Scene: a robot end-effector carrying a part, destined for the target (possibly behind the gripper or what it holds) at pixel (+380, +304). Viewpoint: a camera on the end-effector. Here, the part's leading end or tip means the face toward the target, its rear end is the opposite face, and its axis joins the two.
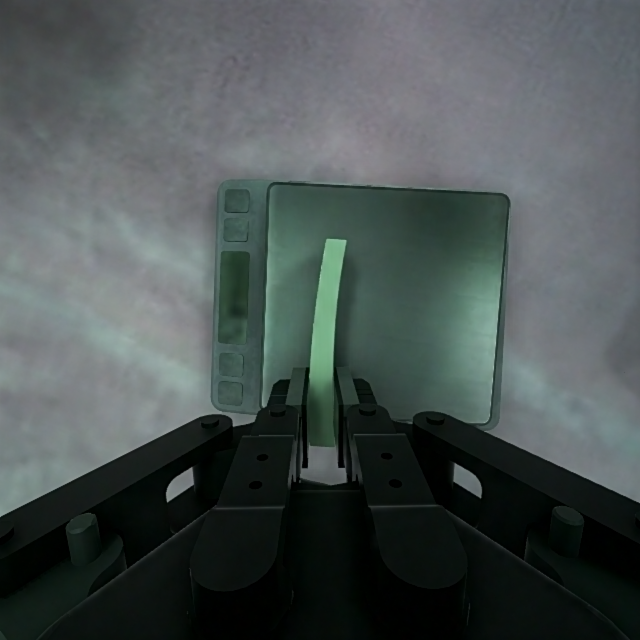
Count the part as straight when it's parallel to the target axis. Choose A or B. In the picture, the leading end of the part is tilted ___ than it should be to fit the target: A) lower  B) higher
B
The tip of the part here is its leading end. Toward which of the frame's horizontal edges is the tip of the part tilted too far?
Toward the top edge
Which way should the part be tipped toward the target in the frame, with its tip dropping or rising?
dropping
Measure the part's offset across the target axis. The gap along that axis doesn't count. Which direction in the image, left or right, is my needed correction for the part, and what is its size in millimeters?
Right, 23.1 mm
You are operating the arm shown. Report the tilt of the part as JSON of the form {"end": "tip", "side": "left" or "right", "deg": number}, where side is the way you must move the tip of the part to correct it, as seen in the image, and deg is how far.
{"end": "tip", "side": "right", "deg": 3}
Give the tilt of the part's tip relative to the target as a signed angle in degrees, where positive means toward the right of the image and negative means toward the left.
-3°
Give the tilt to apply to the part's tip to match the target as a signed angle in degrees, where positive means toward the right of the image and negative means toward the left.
+3°
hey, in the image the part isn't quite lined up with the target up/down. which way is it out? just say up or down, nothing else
down
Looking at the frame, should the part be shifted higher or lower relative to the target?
Higher
